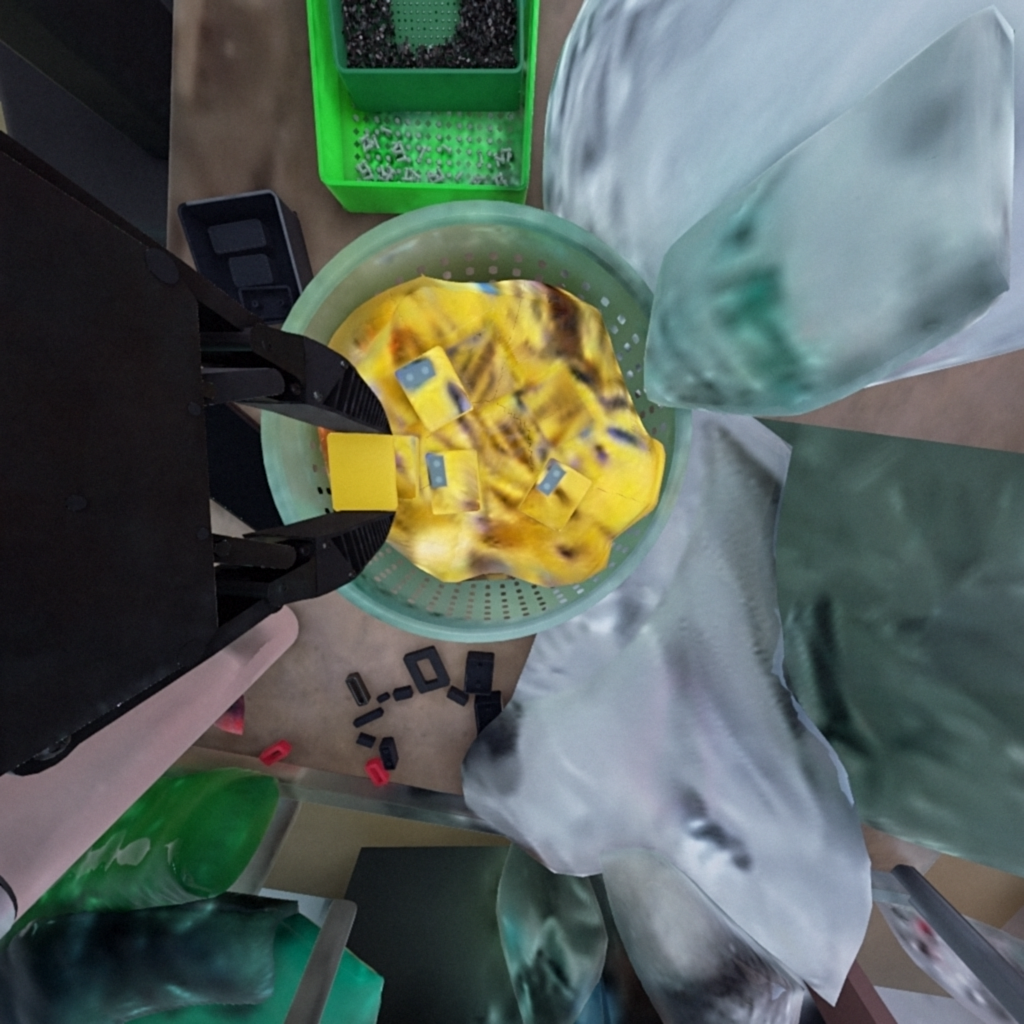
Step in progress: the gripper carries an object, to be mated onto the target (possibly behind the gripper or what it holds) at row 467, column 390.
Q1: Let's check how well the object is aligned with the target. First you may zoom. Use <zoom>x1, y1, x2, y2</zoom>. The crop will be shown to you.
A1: <zoom>290, 430, 430, 570</zoom>
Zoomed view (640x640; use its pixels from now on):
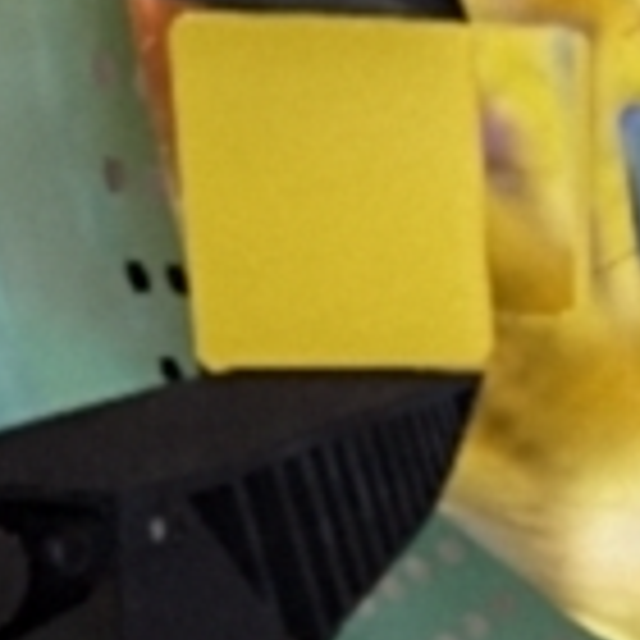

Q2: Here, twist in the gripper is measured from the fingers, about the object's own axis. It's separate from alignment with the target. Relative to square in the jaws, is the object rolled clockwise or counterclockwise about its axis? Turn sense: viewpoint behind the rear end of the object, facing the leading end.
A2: counterclockwise

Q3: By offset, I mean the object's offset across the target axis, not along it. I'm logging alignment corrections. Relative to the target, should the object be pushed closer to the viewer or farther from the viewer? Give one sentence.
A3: It should be pushed closer to the viewer.

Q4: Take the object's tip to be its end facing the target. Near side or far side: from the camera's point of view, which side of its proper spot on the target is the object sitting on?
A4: Far side

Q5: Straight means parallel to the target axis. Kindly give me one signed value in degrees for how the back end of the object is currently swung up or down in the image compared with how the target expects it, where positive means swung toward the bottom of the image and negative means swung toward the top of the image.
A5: -4°

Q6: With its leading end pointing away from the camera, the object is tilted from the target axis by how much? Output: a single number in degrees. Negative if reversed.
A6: 9

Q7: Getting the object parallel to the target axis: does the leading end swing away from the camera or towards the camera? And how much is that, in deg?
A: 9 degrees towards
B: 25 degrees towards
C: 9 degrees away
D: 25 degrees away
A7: A

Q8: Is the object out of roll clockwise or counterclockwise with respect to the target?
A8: counterclockwise
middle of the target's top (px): [460, 172]
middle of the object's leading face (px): [346, 193]
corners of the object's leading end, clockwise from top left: [187, 20], [476, 21], [496, 357], [216, 364]
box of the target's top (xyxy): [336, 15, 578, 322]
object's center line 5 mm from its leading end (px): [333, 194]
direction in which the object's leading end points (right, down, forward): [-0.14, -0.14, 0.98]
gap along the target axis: 28.3 mm
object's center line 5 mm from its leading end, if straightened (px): [328, 199]
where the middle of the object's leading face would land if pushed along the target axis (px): [432, 166]
